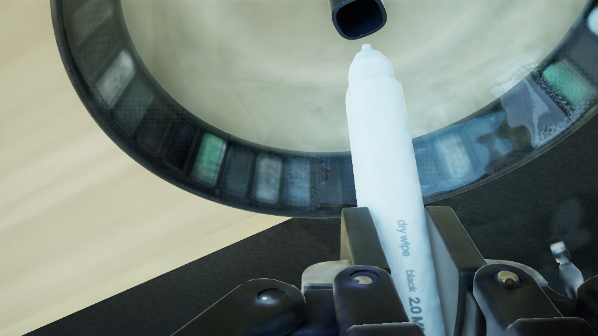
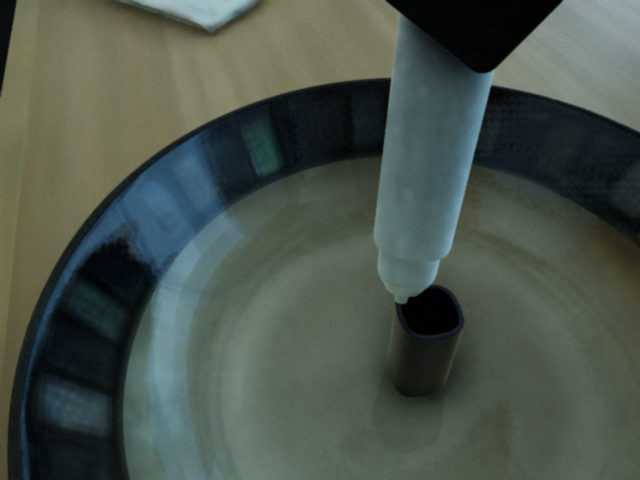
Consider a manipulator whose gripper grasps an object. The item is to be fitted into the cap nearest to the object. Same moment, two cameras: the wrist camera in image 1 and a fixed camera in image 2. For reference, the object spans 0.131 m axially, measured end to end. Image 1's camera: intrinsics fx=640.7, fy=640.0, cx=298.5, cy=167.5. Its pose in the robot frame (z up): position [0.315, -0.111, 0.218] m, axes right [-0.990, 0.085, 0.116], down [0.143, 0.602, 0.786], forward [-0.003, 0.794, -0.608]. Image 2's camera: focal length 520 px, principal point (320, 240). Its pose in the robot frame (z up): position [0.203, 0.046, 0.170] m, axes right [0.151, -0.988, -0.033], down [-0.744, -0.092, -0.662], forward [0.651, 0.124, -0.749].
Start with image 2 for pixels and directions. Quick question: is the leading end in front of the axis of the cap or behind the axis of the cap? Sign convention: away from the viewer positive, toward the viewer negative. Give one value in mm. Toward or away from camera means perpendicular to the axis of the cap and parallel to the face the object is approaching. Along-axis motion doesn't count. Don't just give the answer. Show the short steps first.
Image 2: leading end at (400, 300), cap at (429, 311)
Image 1: leading end at (366, 46), cap at (359, 17)
Let g be the gap along the axis, d the offset away from image 2's camera, and s the offset to the right in image 2
s ≈ -8.0 mm
In image 2 it looks 0.8 mm out along the axis: 0.57 g + 0.82 d + 0.04 s = 0.8
In image 1 it looks 9.8 mm out along the axis: 0.65 g - 0.23 d - 0.72 s = 9.8
Solving: g = 5.4 mm, d = -2.4 mm
So: -2.4

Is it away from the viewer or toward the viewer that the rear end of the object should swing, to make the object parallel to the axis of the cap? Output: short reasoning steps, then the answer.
Leading end at (400, 300)
50 mm back along its center line: (428, 143)
If it were straight, that would be at (422, 155)
The difference has a component of 13.3 px away from the viewer
At about 3.17 px/mm, that's 13.3 / 3.17 = 4.2 mm
Its rear end leans asin(4.2 / 50) = 5° that way, so its leading end points toward the viewer
So: toward

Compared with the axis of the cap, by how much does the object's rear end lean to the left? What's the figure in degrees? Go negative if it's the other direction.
-1
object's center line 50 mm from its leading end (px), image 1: (382, 158)
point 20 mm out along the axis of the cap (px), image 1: (370, 58)
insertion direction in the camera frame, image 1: [-0.12, -0.79, 0.61]
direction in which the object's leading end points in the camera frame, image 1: [-0.03, -0.78, 0.62]
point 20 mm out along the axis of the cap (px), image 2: (439, 265)
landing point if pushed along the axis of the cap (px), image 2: (399, 311)
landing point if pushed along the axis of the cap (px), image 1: (363, 35)
